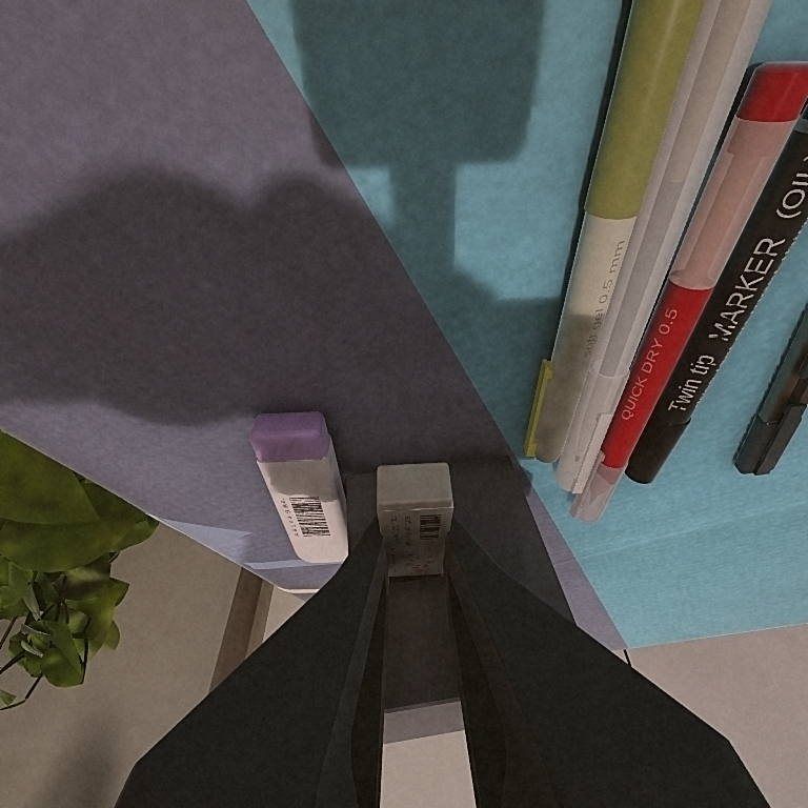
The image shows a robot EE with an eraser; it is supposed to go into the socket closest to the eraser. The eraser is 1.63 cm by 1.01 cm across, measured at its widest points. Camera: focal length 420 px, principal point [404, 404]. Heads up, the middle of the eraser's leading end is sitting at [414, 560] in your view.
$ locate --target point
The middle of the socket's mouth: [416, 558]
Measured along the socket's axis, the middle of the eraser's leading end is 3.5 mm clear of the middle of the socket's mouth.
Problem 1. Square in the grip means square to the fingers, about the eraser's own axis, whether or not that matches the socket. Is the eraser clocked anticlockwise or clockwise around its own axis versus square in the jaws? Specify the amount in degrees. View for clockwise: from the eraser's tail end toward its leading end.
anticlockwise, 0.8°
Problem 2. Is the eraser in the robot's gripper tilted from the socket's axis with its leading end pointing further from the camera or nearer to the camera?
further
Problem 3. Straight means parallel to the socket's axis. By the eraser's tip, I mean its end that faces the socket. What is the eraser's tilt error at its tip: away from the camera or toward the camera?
The tip is off by 7.5° away from the camera.
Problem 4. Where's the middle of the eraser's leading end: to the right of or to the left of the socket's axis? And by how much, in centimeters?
left, 0.07 cm
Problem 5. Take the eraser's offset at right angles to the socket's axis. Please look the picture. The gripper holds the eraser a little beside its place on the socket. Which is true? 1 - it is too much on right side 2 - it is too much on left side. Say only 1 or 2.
2
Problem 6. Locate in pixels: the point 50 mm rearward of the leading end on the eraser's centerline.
[414, 484]
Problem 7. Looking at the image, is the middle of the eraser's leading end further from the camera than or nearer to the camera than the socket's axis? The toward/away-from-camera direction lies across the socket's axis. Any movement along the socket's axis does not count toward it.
nearer
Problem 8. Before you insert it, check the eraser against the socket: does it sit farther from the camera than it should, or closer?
Closer
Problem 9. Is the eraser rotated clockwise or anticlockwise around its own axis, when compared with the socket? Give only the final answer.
clockwise
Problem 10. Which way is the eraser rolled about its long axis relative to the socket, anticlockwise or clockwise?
clockwise
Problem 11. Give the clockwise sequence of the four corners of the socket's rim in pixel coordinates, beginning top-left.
[383, 543], [442, 535], [451, 575], [387, 584]
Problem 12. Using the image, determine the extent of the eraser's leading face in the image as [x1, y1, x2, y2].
[388, 543, 441, 577]
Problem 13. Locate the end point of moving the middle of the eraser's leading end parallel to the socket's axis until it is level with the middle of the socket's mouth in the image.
[414, 565]
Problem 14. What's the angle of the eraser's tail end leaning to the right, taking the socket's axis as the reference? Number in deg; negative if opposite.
+0.7
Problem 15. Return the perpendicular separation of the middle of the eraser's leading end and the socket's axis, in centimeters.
0.22 cm
